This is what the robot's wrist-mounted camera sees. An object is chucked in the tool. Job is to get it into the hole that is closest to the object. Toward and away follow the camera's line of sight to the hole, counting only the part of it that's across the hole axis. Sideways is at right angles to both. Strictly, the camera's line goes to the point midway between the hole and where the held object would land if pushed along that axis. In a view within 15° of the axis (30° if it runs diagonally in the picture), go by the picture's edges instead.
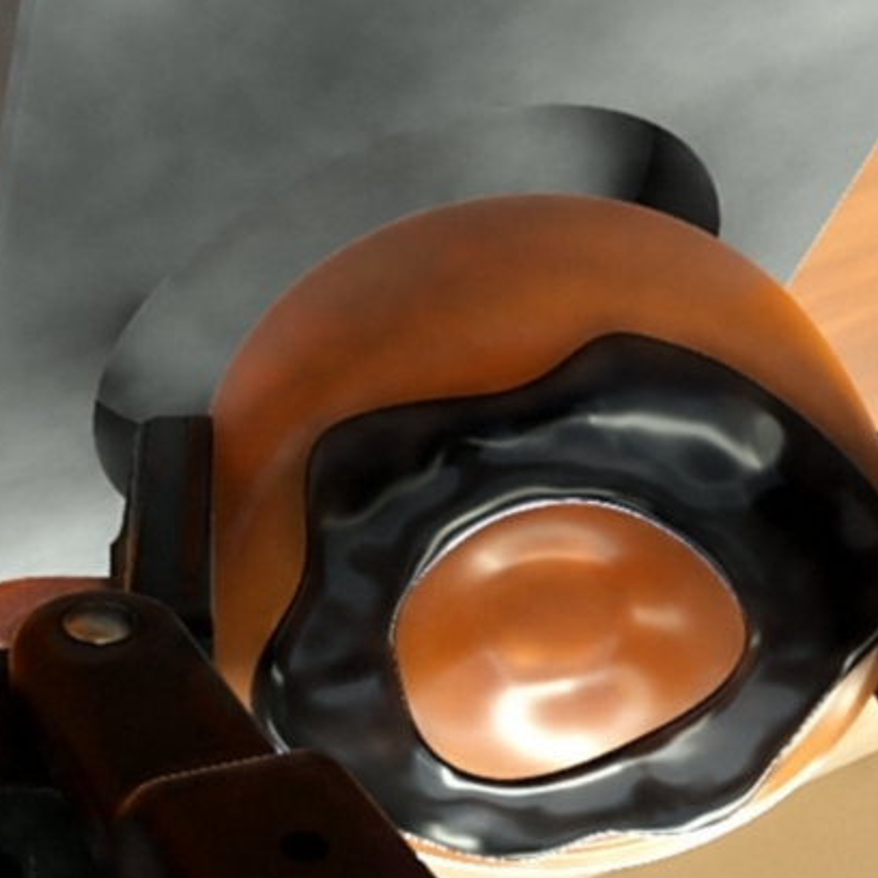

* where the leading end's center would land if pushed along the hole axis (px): (450, 341)
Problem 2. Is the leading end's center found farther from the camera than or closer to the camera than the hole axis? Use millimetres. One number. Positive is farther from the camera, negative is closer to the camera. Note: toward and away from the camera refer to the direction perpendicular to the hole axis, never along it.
2.1
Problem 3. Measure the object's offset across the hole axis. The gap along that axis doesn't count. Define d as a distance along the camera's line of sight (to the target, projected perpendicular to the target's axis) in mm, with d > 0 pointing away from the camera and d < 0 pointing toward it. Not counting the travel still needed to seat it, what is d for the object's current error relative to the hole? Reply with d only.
2.1
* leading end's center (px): (515, 466)
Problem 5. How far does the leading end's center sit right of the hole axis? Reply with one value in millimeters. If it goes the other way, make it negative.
3.5
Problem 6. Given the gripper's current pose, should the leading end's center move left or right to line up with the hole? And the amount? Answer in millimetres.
3.5 mm left
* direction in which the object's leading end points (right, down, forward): [0.04, -0.44, 0.90]
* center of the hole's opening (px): (412, 347)
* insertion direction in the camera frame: [-0.30, -0.73, 0.62]
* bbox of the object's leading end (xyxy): [205, 185, 834, 709]
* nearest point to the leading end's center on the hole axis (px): (476, 474)
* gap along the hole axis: 15.3 mm
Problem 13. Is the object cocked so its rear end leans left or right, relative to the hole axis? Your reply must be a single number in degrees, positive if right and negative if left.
-8
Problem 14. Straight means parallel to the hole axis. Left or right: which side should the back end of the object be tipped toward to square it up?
Right
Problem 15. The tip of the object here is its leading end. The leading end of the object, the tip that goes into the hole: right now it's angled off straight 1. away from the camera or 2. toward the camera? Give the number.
1
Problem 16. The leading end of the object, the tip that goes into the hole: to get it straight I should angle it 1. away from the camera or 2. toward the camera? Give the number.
2
